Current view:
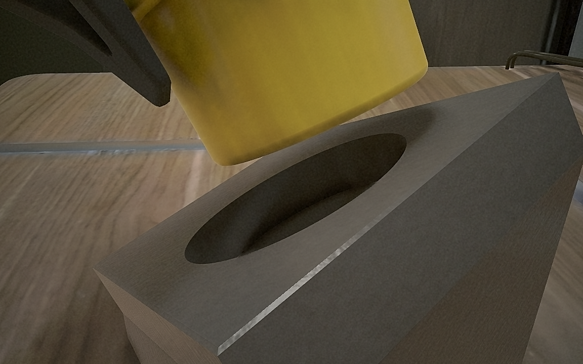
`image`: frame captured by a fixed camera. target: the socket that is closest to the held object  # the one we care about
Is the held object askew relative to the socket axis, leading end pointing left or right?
left

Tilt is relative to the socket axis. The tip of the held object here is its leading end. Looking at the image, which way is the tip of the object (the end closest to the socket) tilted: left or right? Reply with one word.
left

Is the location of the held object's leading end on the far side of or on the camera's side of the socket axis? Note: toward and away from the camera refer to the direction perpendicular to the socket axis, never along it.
far side

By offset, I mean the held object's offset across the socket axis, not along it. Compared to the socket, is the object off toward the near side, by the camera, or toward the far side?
Toward the far side, 8.0 mm.

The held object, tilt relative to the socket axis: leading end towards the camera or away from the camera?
towards

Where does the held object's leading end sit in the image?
x=320, y=118

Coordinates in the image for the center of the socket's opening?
x=292, y=191

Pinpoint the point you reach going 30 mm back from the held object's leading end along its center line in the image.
x=277, y=22

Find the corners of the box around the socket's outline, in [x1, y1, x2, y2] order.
[184, 133, 406, 263]

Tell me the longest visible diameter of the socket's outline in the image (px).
250 px

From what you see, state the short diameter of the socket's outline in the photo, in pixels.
61 px

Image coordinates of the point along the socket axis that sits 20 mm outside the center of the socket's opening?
x=259, y=130

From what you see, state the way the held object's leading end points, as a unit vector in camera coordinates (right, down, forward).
[0.41, 0.89, 0.20]

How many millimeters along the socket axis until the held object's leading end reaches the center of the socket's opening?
13.9 mm

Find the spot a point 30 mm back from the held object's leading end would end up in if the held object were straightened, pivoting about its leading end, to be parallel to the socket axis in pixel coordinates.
x=272, y=24

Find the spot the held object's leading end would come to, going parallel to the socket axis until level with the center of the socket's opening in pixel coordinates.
x=341, y=159
